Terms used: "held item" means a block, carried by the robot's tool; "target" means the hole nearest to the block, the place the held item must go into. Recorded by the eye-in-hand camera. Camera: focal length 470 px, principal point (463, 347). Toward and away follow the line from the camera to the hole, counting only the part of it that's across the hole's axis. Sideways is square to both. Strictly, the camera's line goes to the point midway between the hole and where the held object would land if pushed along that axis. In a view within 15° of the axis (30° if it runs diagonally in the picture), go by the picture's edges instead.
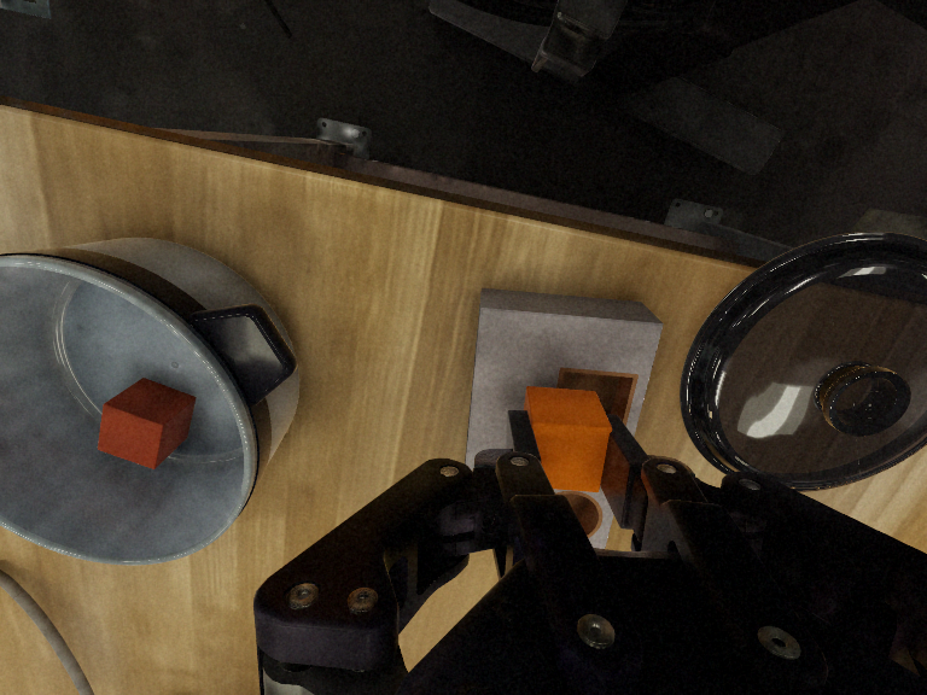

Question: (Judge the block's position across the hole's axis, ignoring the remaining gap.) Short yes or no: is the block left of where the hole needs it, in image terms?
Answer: Yes
